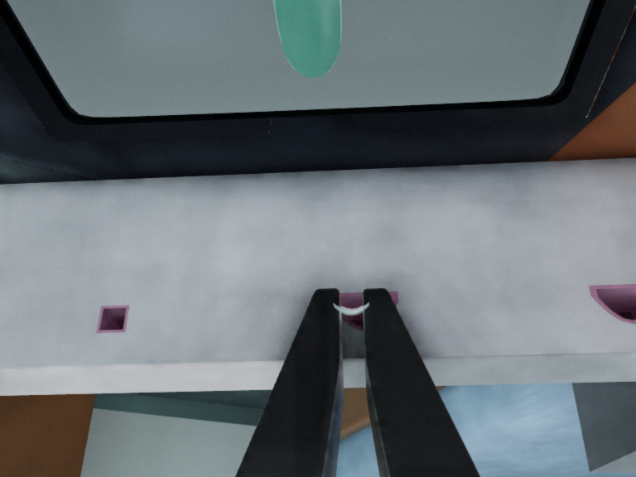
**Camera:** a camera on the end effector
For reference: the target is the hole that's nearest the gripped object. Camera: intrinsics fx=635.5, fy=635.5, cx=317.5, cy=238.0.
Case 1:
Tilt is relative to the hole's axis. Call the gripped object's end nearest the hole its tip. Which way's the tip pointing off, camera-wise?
Away from the camera.
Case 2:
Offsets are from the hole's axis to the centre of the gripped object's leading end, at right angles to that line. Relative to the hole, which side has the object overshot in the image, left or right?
Left
